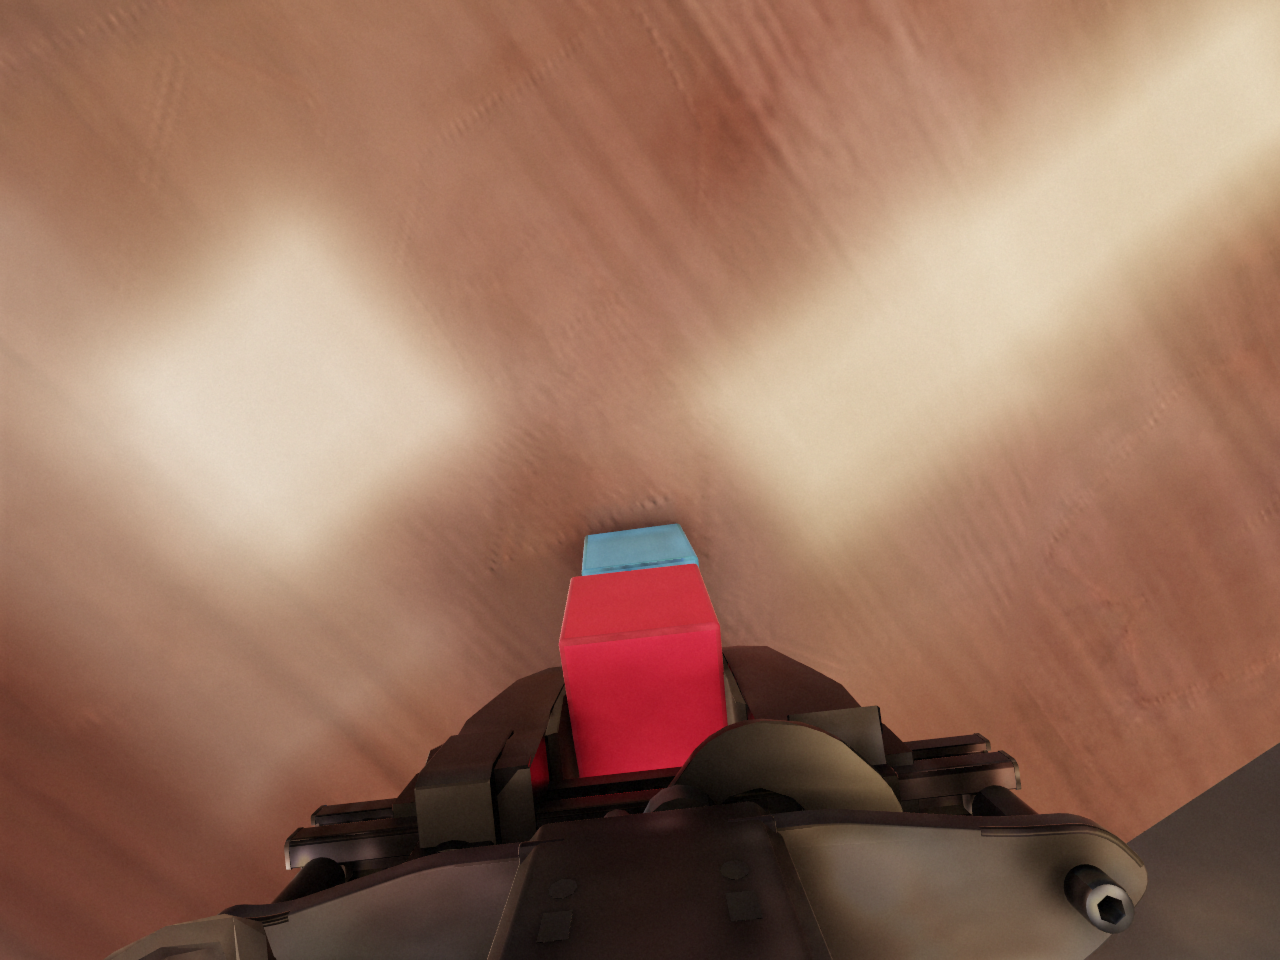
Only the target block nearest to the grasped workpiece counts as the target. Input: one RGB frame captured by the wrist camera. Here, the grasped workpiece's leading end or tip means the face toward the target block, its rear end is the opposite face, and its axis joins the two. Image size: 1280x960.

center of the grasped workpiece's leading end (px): (648, 690)
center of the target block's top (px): (654, 672)
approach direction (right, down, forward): [-0.07, -0.23, 0.97]
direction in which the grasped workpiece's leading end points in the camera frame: [-0.03, -0.24, 0.97]
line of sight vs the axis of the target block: 31.4 deg
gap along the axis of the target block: 0.013 m
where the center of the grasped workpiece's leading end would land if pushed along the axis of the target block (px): (644, 660)
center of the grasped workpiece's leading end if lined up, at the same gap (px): (659, 703)
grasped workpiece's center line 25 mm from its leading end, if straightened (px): (658, 764)

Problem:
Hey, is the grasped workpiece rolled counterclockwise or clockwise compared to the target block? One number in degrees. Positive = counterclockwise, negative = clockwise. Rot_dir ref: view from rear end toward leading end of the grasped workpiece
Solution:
-1.1

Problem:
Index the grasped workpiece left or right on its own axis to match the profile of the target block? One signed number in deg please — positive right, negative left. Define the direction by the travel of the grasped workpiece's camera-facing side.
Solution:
-1.1

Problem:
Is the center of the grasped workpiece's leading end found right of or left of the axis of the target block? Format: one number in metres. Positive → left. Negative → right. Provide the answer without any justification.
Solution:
0.002

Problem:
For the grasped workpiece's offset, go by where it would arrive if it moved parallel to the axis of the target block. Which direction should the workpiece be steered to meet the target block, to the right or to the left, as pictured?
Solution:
It should be steered to the right.

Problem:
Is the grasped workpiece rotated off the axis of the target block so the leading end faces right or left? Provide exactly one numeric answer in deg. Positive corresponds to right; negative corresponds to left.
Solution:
2.0

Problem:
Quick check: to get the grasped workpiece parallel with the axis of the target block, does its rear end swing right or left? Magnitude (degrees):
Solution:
right, 2.0 deg

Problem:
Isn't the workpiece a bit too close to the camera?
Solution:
Yes

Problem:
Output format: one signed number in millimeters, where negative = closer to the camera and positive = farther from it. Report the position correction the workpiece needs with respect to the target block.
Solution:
4
